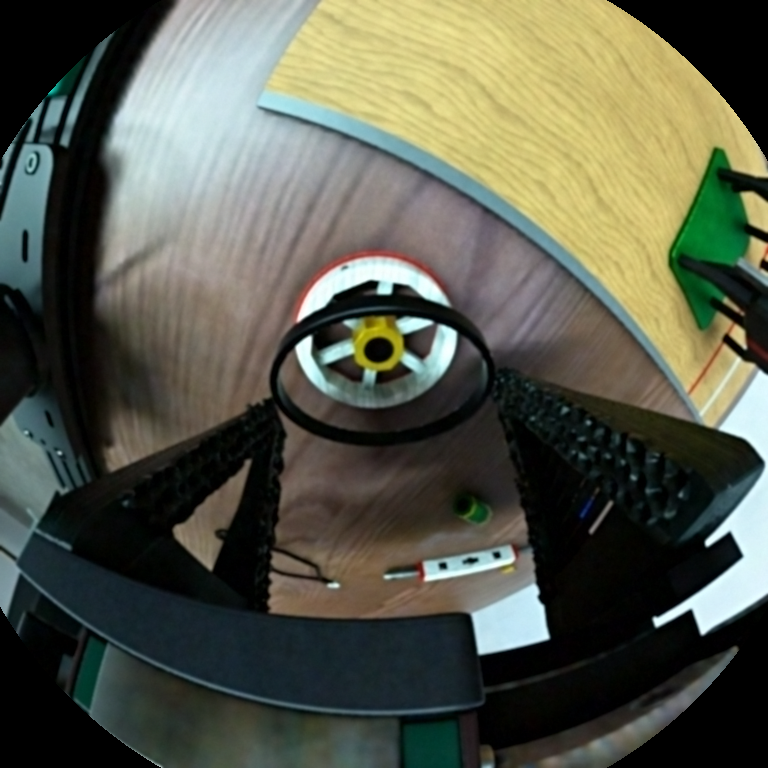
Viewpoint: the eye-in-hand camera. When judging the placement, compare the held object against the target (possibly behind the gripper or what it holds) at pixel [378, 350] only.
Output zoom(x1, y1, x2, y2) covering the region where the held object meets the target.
zoom(200, 190, 560, 550)
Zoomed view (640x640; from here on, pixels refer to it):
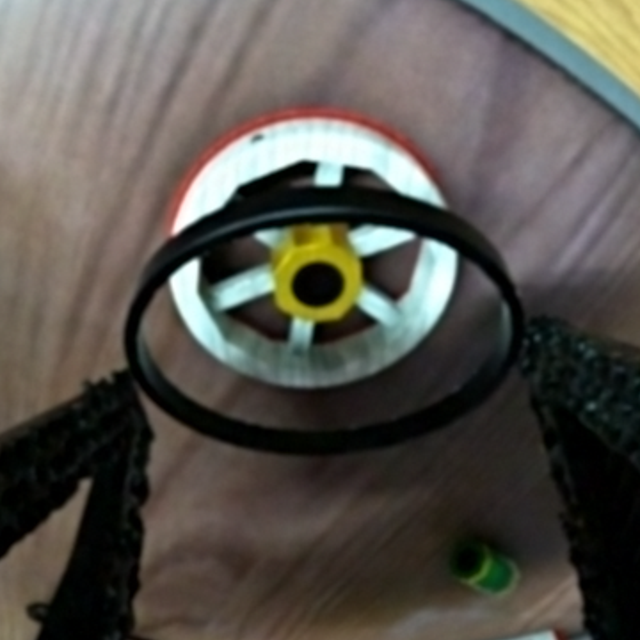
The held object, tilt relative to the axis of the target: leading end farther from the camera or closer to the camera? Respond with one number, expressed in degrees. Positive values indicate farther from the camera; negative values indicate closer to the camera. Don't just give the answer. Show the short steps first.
Leading end at (324,343)
10 mm back along its center line: (327,388)
If it were straight, that would be at (330,377)
The difference has a component of 12.4 px farther from the camera
At about 4.43 px/mm, that's 12.4 / 4.43 = 2.8 mm
Its rear end leans asin(2.8 / 10) = 16° that way, so its leading end points closer to the camera
Answer: -16
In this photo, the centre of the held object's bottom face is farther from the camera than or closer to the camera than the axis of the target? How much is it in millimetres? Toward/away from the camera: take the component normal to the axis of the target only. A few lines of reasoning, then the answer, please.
Leading end at (324,343), target at (317,285)
Gap along the axis ≈ 20.9 mm
Pushed straight on, it lands at (314,287)
Its miss has a component of 1.1 px farther from the camera
Scale that way ≈ 3.99 px/mm
Offset = 1.1 / 3.99 = 0.3 mm
Answer: farther, 0.3 mm
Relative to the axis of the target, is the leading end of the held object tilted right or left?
right
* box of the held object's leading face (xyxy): [128, 182, 516, 434]
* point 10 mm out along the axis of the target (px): (321,309)
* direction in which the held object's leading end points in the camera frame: [-0.04, -0.80, 0.60]
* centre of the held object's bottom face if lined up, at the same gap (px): (327,341)
